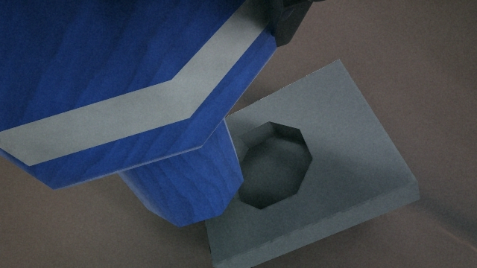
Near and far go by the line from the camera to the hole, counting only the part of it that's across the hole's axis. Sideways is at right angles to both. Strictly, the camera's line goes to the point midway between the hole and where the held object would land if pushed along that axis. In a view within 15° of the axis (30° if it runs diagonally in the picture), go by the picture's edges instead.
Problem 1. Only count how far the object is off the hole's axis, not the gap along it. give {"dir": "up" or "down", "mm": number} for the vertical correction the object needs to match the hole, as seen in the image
{"dir": "up", "mm": 22}

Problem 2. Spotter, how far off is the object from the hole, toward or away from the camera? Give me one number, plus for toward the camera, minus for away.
-6 mm

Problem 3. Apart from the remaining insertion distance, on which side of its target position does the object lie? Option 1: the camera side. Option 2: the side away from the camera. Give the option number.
2

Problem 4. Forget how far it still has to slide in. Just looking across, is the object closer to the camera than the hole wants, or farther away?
farther away

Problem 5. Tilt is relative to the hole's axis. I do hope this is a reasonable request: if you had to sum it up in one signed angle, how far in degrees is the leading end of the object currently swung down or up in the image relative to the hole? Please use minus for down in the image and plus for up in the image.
-14.9°

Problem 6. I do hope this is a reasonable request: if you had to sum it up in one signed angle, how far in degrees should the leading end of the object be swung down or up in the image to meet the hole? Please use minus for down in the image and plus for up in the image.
+14.9°

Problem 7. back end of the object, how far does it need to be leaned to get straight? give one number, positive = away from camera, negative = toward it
+4.5°
